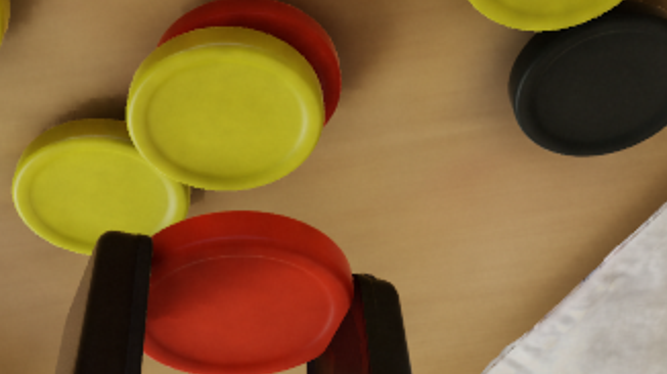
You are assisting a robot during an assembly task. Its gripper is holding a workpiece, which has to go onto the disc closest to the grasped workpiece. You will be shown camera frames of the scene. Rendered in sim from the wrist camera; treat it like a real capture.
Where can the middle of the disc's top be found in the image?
(226, 124)
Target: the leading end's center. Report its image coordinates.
(238, 282)
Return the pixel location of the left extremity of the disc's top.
(124, 124)
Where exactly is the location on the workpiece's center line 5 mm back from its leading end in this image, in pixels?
(238, 313)
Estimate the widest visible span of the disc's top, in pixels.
199
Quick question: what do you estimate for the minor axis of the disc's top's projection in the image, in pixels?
147
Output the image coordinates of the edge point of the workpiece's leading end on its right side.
(351, 280)
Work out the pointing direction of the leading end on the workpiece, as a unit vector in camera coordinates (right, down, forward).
[-0.07, -0.63, 0.77]
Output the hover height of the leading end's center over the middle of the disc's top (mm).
27
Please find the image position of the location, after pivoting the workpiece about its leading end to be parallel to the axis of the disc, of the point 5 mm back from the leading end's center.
(237, 312)
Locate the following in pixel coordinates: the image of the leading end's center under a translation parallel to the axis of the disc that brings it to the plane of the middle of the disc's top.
(238, 149)
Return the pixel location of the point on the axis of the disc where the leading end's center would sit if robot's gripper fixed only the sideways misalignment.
(223, 257)
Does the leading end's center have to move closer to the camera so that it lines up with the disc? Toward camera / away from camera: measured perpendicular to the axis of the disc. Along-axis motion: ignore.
yes
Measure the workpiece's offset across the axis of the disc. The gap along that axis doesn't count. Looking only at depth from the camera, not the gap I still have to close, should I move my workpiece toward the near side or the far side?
Toward the near side.
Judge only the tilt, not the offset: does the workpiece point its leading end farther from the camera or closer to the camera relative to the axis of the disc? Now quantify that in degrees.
1 degree closer
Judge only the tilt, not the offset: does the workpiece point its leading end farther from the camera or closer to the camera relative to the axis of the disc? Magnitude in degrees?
1 degree closer
